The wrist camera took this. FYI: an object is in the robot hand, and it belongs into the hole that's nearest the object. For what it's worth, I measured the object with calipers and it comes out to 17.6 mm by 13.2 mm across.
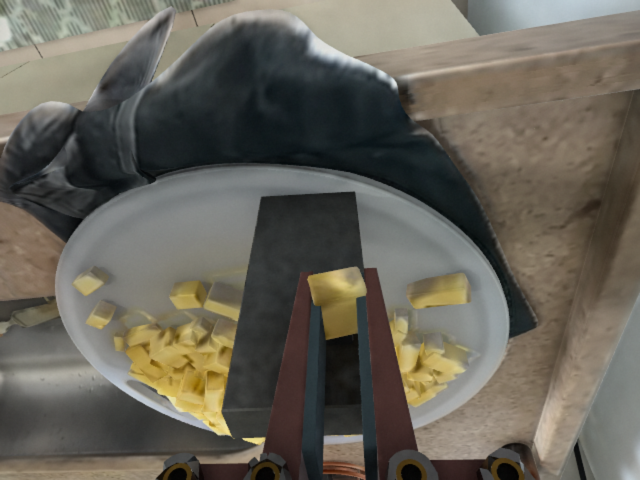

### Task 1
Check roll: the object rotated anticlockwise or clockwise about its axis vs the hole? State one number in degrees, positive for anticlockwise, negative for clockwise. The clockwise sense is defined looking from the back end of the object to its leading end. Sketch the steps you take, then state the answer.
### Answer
Across its leading end, its midline runs from (314, 327) to (363, 317)
Matched to the hole, that would run from (314, 323) to (364, 321)
So it's rolled about 12° anticlockwise
=> 12

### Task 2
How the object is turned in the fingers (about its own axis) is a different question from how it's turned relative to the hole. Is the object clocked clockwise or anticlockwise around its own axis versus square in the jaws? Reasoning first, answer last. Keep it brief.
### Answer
Across its leading end, its midline runs from (314, 327) to (363, 317)
Square in the fingers, that would run from (314, 322) to (364, 321)
So it's rolled about 14° anticlockwise
=> anticlockwise

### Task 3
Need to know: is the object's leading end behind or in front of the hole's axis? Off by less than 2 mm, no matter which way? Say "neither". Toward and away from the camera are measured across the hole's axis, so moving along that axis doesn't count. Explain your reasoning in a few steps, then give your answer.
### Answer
Leading end at (339, 322), hole at (322, 325)
Gap along the axis ≈ 7.4 mm
Pushed straight in, it lands at (339, 335)
Its miss has a component of 10.7 px toward the viewer
Scale that way ≈ 2.22 px/mm
Offset = 10.7 / 2.22 = 4.8 mm
=> in front

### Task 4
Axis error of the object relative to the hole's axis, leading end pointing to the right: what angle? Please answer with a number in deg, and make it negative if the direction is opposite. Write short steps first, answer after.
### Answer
Leading end at (339, 322)
10 mm back along its center line: (338, 303)
If it were straight, that would be at (338, 303)
The difference has a component of 0.2 px to the right
At about 2.99 px/mm, that's 0.2 / 2.99 = 0.1 mm
Its back end leans asin(0.1 / 10) = 1° that way, so its leading end points to the left
=> -1
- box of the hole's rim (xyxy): [291, 306, 353, 347]
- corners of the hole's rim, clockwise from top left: (294, 308), (350, 306), (353, 344), (291, 347)
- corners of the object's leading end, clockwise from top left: (310, 313), (358, 303), (369, 332), (318, 342)
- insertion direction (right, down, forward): [0.07, 0.76, 0.65]
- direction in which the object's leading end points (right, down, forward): [0.06, 0.76, 0.65]
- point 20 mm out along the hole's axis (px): (318, 288)
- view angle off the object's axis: 38 degrees
